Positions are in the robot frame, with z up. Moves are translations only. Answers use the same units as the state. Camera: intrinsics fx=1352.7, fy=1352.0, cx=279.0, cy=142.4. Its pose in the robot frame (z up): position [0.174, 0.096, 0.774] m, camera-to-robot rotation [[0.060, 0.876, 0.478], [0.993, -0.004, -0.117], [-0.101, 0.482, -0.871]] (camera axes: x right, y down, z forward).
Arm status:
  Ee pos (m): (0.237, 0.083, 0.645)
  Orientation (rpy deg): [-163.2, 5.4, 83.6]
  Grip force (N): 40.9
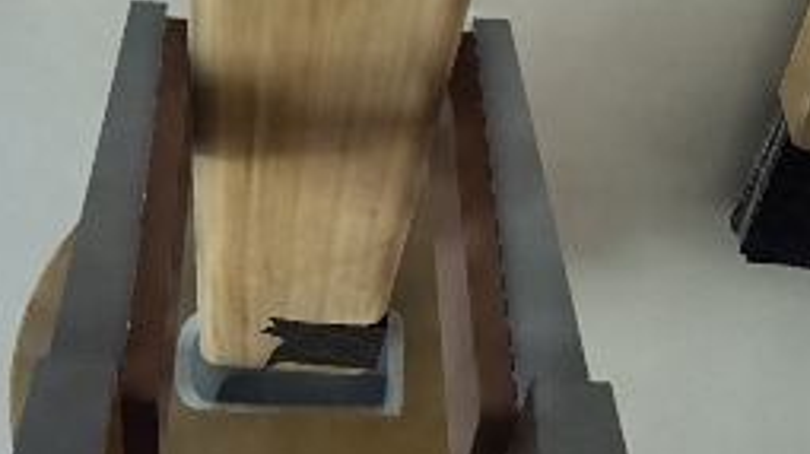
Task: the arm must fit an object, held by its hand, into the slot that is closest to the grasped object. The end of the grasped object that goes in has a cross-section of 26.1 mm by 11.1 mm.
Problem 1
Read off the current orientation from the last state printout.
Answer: [-163.2, 5.4, 83.6]
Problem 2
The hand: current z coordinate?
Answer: 0.645
